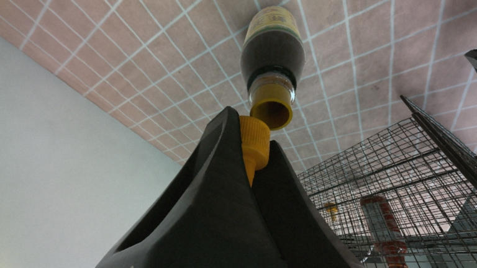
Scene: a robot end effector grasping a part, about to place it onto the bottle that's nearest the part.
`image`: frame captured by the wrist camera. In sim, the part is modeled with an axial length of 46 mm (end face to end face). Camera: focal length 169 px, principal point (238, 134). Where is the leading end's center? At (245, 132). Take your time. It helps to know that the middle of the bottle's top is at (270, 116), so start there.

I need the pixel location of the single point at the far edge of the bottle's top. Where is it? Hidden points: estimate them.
(268, 130)

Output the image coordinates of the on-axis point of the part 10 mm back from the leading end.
(243, 145)

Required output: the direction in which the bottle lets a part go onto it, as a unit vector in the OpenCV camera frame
[0.13, -0.73, 0.67]

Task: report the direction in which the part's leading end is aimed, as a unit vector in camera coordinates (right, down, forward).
[0.13, -0.79, 0.60]

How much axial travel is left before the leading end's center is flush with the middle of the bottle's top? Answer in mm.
6 mm

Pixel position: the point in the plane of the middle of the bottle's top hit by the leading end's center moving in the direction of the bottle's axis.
(246, 125)

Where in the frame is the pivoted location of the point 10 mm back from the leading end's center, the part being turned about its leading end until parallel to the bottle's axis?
(243, 144)

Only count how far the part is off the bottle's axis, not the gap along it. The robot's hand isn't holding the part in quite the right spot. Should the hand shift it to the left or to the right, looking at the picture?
It should shift it to the right.

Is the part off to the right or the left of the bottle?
It's off to the left.

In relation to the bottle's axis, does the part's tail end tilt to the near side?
No

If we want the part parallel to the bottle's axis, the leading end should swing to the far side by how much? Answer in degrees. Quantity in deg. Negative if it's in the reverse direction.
5.5

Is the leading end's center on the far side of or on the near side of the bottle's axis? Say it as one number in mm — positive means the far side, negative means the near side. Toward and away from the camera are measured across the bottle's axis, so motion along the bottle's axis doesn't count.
9

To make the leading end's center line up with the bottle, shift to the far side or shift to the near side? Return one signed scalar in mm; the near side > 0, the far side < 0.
9

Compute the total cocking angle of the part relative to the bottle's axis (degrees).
5.5 deg
